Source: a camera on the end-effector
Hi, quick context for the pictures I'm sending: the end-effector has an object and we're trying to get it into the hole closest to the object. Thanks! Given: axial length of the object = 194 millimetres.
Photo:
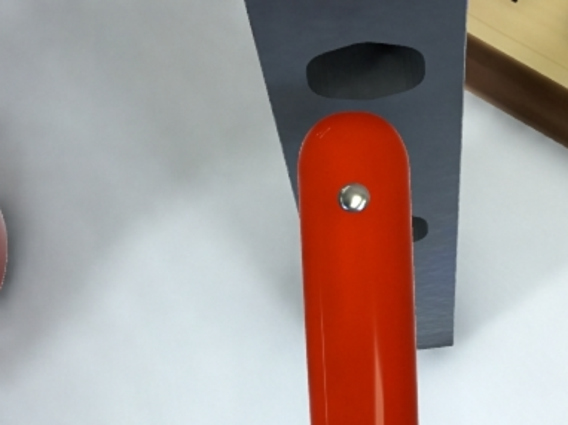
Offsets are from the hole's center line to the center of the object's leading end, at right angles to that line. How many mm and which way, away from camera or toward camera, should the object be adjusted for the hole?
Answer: 6.0 mm away from the camera.
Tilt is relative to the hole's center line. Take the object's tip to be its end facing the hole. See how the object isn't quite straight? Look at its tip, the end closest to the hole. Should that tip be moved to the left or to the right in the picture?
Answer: Left
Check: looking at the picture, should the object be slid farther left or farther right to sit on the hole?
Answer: Farther right
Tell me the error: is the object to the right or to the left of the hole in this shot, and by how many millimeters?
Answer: To the left, 3.2 millimeters
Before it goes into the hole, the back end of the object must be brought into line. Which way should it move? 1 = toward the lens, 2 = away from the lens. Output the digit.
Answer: 1
